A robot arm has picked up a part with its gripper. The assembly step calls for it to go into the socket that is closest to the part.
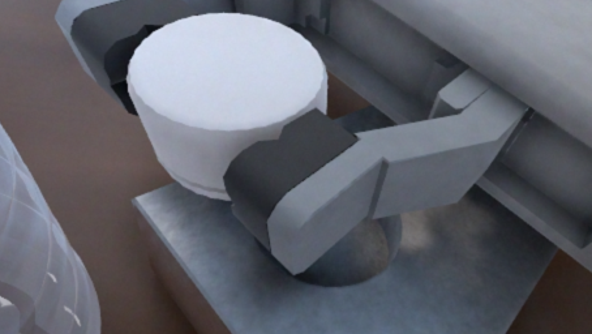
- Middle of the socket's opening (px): [331, 215]
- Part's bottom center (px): [246, 135]
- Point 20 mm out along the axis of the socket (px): [352, 151]
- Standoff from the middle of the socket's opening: 9 mm
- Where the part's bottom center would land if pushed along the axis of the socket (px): [245, 166]
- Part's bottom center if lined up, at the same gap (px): [340, 189]
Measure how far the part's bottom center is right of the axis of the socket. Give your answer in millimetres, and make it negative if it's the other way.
-20
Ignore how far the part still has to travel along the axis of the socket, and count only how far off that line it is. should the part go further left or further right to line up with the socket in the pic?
further right
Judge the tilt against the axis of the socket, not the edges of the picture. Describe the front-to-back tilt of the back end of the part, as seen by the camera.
Leaning toward the camera
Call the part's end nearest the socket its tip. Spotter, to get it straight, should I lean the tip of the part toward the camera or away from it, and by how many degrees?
Toward the camera, 7.4°
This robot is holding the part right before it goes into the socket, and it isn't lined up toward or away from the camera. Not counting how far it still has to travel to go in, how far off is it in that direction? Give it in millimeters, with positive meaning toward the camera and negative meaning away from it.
-10 mm
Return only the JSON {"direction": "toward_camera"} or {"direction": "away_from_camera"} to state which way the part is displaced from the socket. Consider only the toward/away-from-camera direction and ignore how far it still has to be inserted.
{"direction": "away_from_camera"}
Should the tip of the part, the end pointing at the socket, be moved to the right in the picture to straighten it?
No
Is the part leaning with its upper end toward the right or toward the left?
Its upper end is leaning toward the left.
